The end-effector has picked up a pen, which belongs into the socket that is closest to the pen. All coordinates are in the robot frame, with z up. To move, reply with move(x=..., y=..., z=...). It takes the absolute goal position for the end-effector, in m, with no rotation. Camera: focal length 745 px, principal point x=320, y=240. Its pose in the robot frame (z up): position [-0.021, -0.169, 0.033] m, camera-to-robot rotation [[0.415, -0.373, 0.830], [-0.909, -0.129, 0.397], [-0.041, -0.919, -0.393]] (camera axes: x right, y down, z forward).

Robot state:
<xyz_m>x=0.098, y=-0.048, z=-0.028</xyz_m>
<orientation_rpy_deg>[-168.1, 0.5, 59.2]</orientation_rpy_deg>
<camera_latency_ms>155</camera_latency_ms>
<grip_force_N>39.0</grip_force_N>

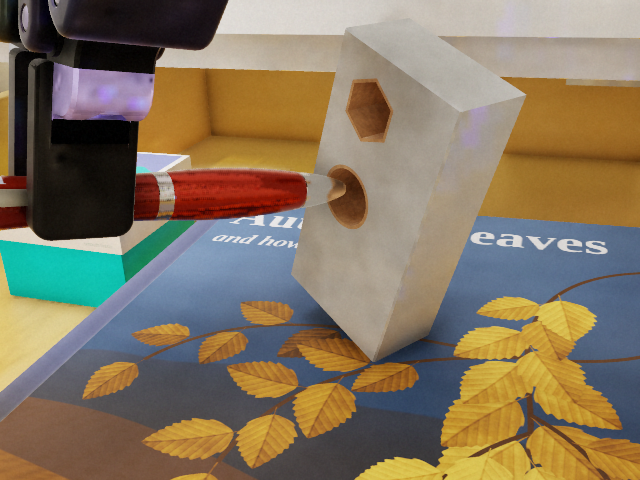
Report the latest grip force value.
39.0 N

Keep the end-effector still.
move(x=0.098, y=-0.048, z=-0.028)
